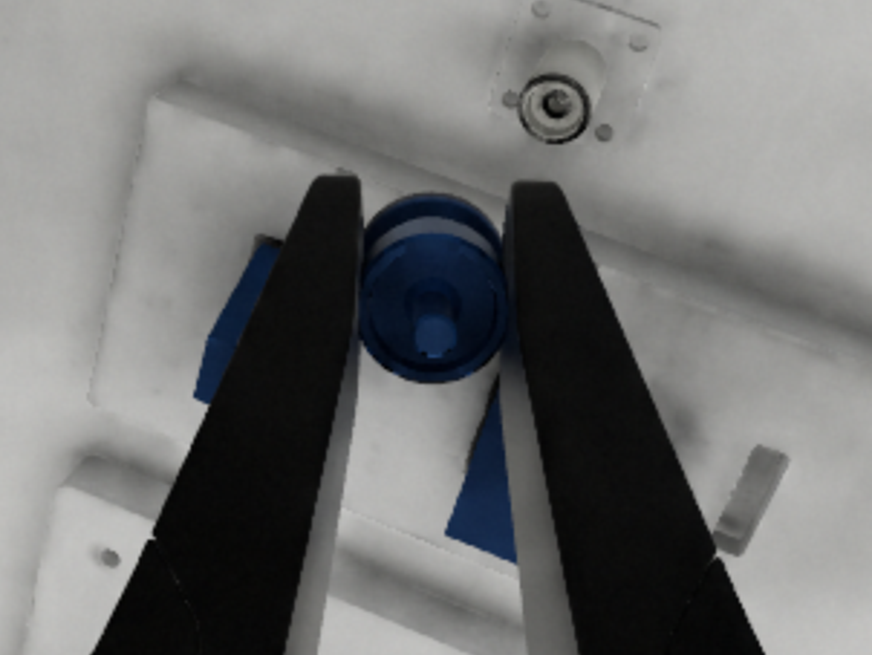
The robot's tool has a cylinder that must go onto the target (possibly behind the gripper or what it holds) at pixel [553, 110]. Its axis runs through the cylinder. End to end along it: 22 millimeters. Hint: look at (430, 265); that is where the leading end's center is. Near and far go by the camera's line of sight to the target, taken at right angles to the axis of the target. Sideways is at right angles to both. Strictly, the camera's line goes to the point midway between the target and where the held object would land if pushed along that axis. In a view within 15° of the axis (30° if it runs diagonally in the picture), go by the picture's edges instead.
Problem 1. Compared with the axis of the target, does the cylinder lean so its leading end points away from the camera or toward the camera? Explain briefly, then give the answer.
Leading end at (430, 265)
20 mm back along its center line: (433, 329)
If it were straight, that would be at (372, 366)
The difference has a component of 55.8 px toward the camera
At about 10.56 px/mm, that's 55.8 / 10.56 = 5.3 mm
Its rear end leans asin(5.3 / 20) = 15° that way, so its leading end points away from the camera
=> Away
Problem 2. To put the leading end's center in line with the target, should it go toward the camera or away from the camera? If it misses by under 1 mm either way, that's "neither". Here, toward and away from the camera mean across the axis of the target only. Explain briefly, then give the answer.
Leading end at (430, 265), target at (553, 110)
Gap along the axis ≈ 32.6 mm
Pushed straight on, it lands at (497, 150)
Its miss has a component of 61.5 px away from the camera
Scale that way ≈ 8.17 px/mm
Offset = 61.5 / 8.17 = 7.5 mm
=> Toward
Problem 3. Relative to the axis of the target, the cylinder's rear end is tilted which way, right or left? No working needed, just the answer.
Right
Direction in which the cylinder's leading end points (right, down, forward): [0.03, -0.21, 0.98]
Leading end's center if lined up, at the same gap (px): (498, 220)
